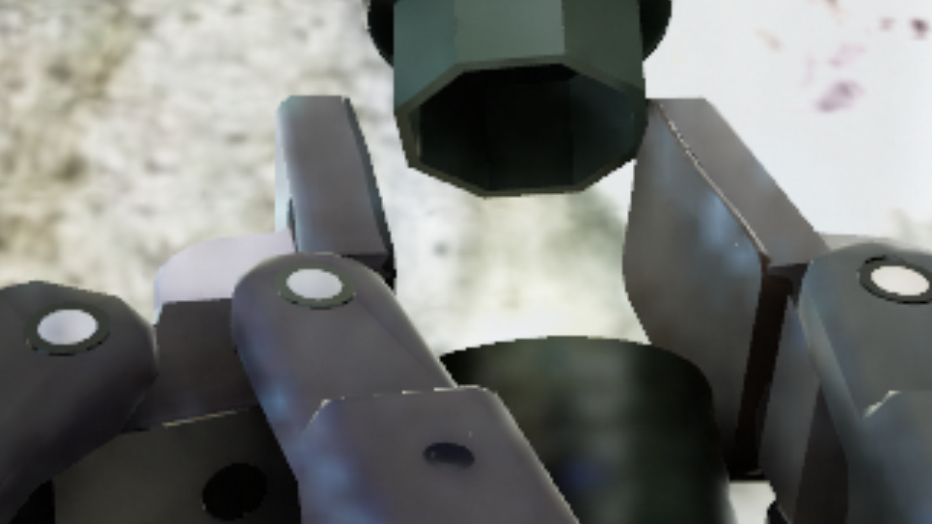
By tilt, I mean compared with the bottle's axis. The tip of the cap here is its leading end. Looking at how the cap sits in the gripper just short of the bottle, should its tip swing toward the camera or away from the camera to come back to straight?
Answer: Its tip should swing 3° away from the camera.
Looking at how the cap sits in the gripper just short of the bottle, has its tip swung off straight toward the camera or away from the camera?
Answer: Its tip has swung 3° toward the camera.
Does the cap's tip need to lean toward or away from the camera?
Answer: It needs to lean away from the camera.
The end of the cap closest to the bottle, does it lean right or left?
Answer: It leans left.
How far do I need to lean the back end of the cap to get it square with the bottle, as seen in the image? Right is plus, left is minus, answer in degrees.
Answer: -5°
